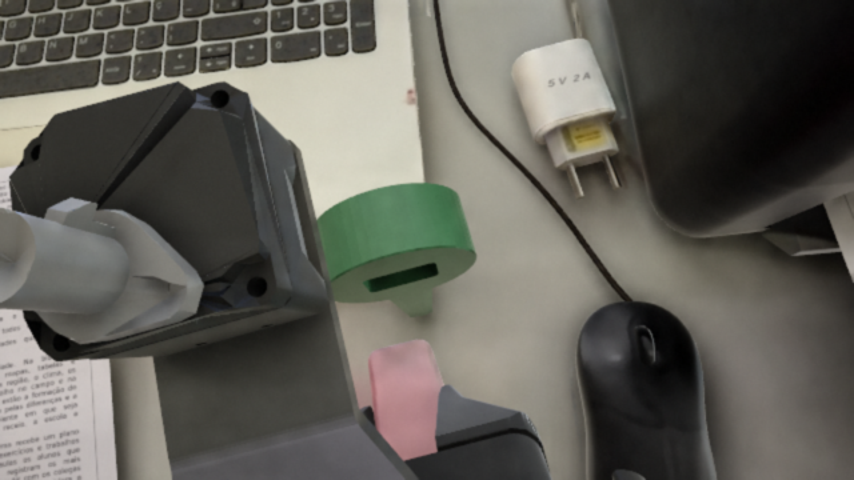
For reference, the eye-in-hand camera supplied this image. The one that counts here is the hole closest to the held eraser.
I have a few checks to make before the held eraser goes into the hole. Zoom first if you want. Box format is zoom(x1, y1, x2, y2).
zoom(240, 230, 490, 480)
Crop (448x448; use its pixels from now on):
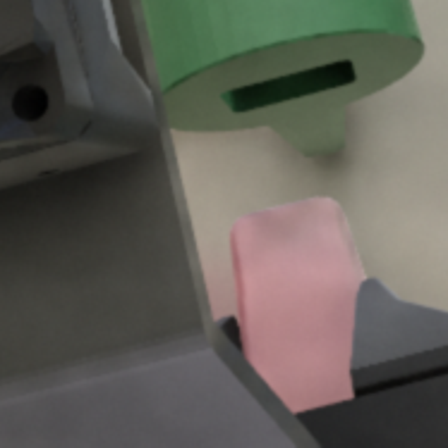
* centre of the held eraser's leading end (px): (284, 208)
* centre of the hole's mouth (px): (290, 87)
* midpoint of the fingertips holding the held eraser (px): (308, 327)
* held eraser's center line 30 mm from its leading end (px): (320, 363)
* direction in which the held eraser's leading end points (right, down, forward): [-0.24, -0.92, 0.31]
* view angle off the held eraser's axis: 82°
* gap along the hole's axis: 24 mm
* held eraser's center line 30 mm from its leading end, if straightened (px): (320, 363)
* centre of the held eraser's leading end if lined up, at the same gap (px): (318, 200)

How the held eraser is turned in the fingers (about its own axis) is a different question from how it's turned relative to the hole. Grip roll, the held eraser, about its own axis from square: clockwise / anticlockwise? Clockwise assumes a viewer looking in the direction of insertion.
clockwise

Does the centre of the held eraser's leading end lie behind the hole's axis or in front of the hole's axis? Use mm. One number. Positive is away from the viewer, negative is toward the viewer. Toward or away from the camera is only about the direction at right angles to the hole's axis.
-1

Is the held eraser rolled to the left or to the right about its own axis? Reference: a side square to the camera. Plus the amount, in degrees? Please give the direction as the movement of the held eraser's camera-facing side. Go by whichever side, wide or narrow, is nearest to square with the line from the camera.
left, 4°

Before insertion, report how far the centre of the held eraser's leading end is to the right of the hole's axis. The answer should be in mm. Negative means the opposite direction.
-7
